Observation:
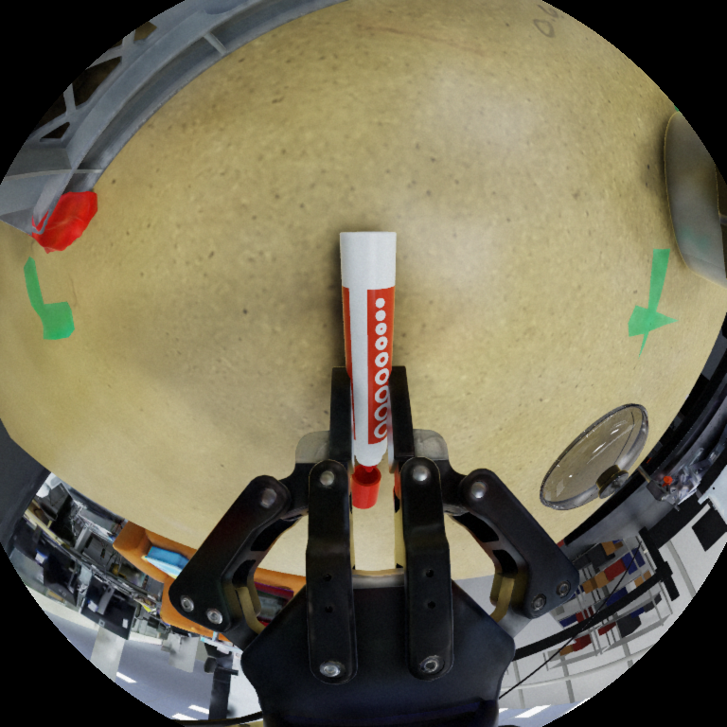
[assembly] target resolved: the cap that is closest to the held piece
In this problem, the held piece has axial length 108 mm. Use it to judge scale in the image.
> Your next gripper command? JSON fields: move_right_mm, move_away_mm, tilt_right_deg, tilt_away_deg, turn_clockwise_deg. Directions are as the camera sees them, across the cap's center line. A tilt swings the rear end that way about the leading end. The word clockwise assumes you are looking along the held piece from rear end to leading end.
{"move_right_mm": -0.9, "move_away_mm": 6.9, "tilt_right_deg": 6, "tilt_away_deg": -1, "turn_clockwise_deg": 0}
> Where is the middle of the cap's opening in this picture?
[366, 474]
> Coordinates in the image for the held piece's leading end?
[369, 470]
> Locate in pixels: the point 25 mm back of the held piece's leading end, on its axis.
[369, 433]
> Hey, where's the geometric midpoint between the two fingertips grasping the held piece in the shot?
[368, 378]
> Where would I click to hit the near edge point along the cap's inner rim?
[364, 484]
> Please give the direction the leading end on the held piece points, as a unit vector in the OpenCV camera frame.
[0.01, 0.89, 0.47]
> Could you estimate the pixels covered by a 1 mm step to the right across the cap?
1.8
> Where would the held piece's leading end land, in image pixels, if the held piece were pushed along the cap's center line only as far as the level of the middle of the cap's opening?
[366, 484]
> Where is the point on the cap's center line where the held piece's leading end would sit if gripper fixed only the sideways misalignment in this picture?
[368, 459]
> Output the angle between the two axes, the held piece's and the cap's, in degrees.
6
